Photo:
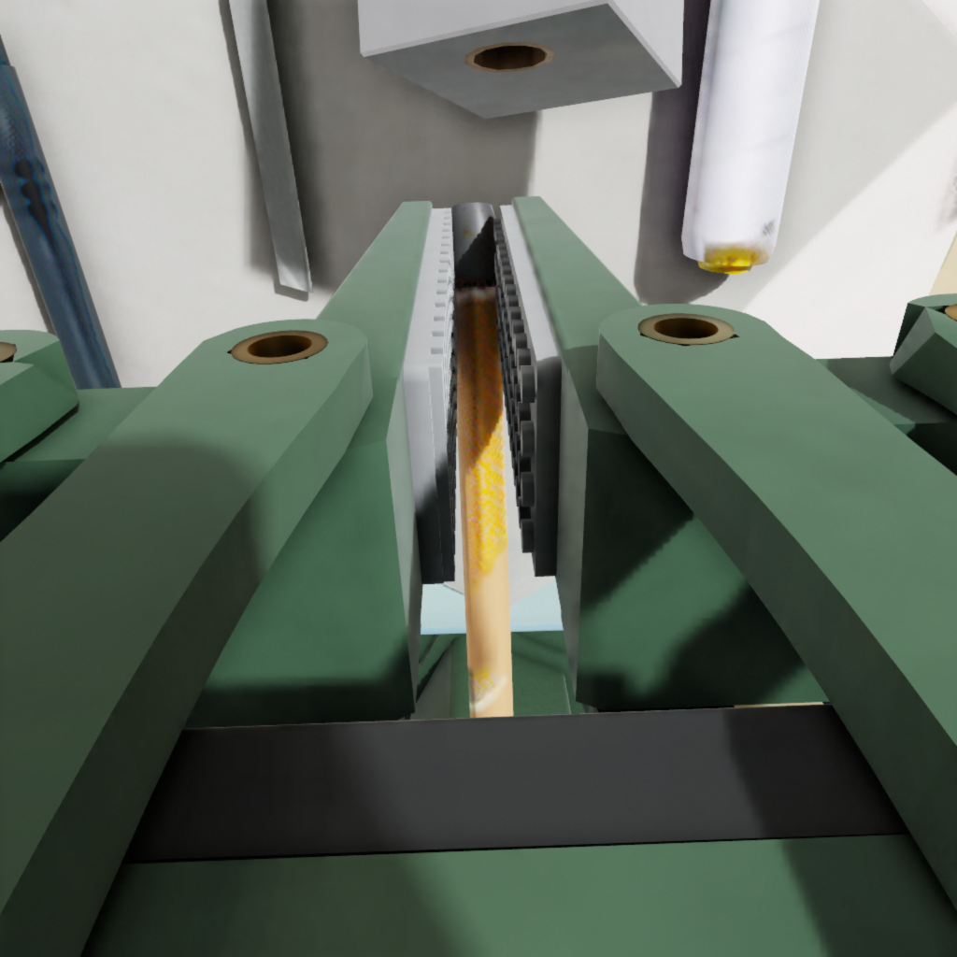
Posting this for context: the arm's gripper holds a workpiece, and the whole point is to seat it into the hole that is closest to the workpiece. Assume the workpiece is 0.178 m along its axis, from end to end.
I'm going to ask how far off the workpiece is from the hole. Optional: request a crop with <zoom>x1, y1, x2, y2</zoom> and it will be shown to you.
<zoom>250, 30, 660, 440</zoom>
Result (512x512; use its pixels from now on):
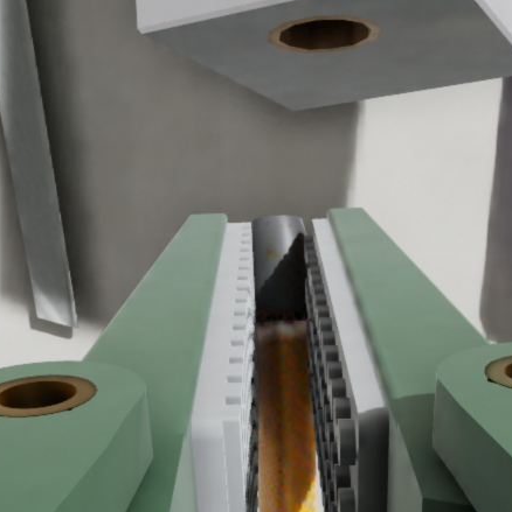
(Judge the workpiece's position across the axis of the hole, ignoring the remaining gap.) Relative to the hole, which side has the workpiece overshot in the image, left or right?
Left
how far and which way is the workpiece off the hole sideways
6.5 mm left
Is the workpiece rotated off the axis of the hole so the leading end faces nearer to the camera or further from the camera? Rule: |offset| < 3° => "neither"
neither
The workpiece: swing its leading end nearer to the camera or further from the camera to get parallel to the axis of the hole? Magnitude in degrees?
Nearer, 1°
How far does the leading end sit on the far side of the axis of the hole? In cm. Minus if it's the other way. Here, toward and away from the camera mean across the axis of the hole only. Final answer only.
0.23
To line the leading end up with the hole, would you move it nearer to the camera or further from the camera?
Nearer
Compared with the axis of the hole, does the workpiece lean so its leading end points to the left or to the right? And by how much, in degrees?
Left, 1°
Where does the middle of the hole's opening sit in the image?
[324, 35]
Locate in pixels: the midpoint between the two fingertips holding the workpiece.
[280, 311]
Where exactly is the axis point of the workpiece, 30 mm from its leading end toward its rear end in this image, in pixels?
[285, 451]
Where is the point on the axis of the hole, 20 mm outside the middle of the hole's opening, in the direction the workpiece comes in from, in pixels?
[327, 207]
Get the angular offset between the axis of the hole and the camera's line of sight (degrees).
73°
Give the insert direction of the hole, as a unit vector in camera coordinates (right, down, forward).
[-0.02, -0.98, -0.21]
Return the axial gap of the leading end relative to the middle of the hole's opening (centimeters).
2.09 cm
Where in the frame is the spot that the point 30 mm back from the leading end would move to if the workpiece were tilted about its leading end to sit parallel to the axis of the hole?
[282, 450]
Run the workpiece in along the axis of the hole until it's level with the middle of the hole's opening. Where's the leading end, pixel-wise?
[272, 43]
